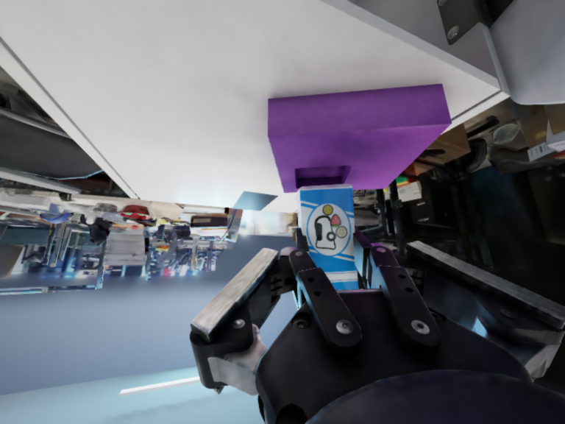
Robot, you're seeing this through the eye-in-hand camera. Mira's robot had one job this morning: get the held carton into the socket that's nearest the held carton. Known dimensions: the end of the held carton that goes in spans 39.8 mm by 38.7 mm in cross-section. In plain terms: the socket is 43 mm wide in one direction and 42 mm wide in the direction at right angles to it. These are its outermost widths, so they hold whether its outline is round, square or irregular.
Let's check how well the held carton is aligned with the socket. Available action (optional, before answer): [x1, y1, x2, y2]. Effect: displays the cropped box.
[230, 110, 420, 300]
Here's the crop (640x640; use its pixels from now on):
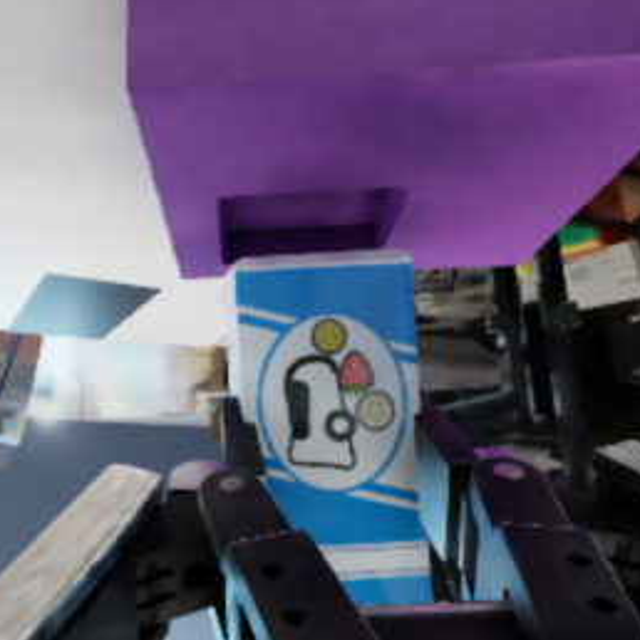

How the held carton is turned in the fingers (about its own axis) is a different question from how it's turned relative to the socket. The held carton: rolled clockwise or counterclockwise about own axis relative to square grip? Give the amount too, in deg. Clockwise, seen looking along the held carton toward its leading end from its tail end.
1 deg clockwise

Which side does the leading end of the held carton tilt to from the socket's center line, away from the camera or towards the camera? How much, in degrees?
15 deg towards

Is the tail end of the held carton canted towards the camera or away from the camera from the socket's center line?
away

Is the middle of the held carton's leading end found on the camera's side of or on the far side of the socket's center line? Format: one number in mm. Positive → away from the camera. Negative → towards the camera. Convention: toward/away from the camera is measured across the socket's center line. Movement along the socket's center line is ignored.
0.3

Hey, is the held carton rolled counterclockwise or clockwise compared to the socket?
clockwise

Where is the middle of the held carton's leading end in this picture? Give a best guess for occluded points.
(306, 262)

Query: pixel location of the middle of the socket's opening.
(305, 231)

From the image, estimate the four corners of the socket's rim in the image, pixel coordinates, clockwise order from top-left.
(214, 196), (413, 185), (378, 259), (222, 266)

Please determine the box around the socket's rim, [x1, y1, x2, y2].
[214, 185, 413, 266]

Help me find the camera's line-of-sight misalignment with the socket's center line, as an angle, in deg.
67

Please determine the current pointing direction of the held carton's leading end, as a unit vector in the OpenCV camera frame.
[-0.06, -1.00, -0.01]

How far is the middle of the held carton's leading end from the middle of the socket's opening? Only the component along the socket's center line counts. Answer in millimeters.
7.8 mm

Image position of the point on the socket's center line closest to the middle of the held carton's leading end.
(307, 261)

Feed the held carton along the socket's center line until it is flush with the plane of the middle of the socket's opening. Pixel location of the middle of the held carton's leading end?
(305, 231)

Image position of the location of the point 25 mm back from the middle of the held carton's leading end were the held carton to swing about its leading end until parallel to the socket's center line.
(312, 363)
